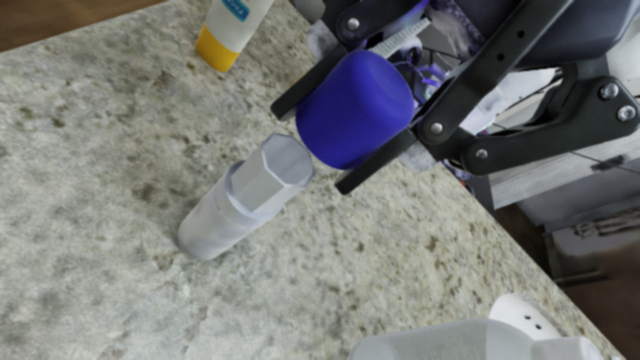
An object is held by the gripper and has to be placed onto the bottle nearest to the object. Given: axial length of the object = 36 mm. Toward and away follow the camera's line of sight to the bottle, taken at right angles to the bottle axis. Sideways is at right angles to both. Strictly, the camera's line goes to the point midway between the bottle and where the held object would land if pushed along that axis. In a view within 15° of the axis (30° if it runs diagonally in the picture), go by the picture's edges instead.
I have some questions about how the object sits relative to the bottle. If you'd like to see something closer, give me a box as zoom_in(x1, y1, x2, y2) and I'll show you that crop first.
zoom_in(190, 0, 430, 240)
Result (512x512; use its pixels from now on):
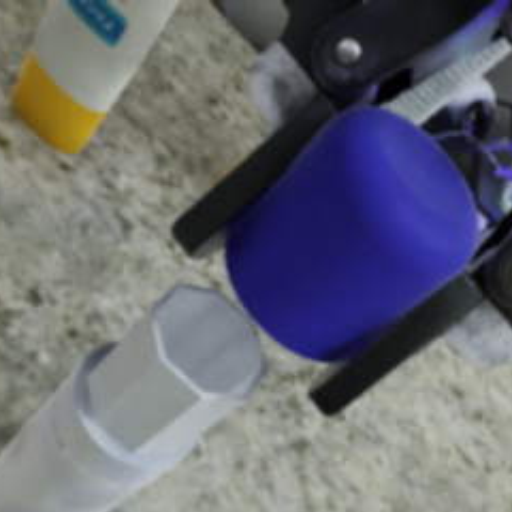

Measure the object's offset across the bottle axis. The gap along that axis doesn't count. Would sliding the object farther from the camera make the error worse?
Yes

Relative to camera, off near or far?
Far

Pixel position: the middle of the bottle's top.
[211, 340]

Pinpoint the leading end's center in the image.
[298, 286]

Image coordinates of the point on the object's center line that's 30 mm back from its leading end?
[401, 192]

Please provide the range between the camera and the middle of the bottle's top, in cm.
14.7 cm

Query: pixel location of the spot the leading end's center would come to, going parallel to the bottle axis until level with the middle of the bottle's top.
[239, 335]
